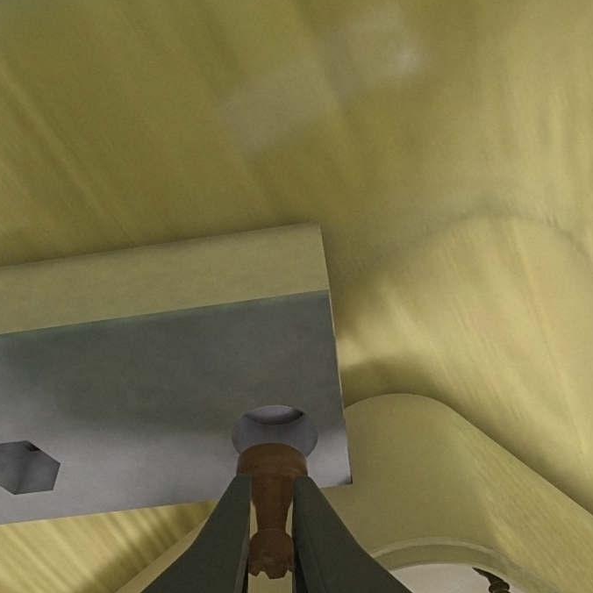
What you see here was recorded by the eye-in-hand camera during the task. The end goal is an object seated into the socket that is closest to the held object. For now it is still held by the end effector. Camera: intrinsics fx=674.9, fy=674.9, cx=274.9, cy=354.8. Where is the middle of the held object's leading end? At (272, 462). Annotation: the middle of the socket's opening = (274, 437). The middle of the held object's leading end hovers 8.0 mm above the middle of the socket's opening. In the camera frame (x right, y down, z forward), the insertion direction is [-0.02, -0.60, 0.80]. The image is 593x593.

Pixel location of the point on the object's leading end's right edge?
(307, 462)
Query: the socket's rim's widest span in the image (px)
86 px
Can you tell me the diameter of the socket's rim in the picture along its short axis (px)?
62 px
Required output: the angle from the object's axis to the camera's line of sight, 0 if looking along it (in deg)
55.1 deg
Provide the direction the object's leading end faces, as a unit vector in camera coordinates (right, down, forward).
[0.00, -0.72, 0.69]
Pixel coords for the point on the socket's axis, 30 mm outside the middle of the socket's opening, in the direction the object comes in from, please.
(277, 546)
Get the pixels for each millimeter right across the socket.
4.4
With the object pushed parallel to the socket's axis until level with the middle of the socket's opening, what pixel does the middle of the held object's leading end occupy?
(271, 437)
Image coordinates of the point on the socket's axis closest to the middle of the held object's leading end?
(275, 463)
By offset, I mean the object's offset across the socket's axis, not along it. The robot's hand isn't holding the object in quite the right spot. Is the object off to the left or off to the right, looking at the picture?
It's off to the left.
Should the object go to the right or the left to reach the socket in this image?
The right
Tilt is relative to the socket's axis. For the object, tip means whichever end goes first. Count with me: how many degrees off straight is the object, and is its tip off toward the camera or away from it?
9.2 degrees, toward the camera.
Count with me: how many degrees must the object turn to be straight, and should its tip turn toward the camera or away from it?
9.2 degrees, away from the camera.
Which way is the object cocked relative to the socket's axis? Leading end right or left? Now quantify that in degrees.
right, 1.2 deg
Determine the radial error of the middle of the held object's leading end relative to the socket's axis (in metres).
0.0008 m
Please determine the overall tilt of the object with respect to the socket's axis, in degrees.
9.2 deg
